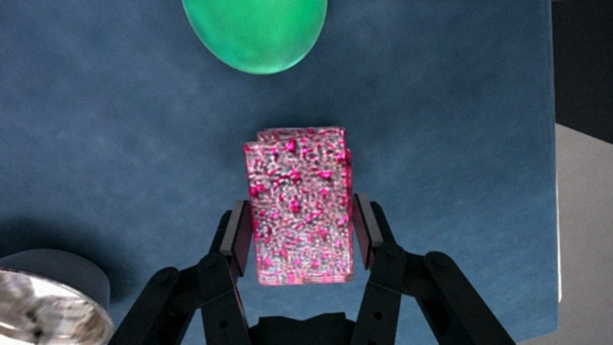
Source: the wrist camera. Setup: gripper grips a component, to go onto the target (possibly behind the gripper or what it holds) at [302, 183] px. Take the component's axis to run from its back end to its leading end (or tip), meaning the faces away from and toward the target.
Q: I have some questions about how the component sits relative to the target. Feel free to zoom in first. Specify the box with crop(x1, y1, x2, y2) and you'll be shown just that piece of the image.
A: crop(170, 55, 460, 345)
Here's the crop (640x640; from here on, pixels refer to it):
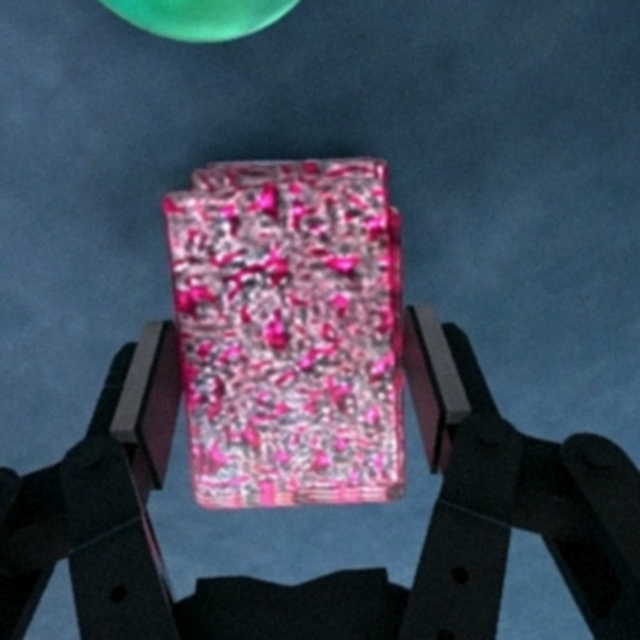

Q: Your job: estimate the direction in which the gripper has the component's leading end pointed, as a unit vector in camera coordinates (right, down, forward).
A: [0.00, -0.16, 0.99]

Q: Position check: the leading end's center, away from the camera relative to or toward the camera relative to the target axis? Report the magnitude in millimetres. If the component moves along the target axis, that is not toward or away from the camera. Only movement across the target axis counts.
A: Toward, 0.9 mm

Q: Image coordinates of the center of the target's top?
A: (293, 282)

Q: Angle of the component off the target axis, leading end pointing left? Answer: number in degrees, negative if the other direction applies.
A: -1

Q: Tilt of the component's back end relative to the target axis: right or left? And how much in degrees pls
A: Left, 1 degree

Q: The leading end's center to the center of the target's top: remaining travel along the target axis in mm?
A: 42.6 mm

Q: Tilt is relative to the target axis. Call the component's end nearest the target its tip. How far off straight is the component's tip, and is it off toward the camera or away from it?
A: 22°, away from the camera

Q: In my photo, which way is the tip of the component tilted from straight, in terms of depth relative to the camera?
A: Away from the camera

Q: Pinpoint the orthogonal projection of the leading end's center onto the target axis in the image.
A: (297, 365)

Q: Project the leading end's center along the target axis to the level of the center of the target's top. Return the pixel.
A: (293, 280)

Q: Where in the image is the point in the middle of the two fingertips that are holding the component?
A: (291, 340)

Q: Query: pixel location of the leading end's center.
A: (297, 363)

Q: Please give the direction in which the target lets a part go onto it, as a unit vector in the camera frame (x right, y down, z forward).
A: [-0.04, -0.52, 0.85]

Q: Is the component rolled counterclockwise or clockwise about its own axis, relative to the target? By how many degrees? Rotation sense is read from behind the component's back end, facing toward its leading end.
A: Clockwise, 1 degree
